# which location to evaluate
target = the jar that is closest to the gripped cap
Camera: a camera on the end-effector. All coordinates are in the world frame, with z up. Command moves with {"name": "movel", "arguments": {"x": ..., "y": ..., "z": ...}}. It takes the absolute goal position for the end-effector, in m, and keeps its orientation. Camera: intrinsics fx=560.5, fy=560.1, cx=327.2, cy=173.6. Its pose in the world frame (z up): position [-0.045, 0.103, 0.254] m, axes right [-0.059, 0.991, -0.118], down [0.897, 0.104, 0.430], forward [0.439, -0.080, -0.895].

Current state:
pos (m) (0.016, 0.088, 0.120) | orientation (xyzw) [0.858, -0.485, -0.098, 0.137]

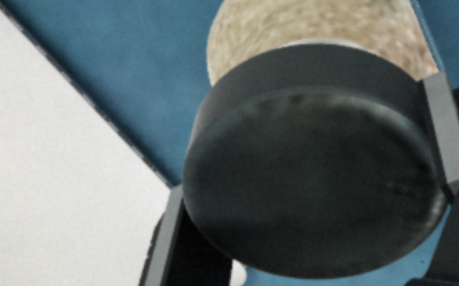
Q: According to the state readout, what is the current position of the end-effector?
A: (0.016, 0.088, 0.120)

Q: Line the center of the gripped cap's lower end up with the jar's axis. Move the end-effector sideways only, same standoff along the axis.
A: {"name": "movel", "arguments": {"x": 0.016, "y": 0.088, "z": 0.120}}
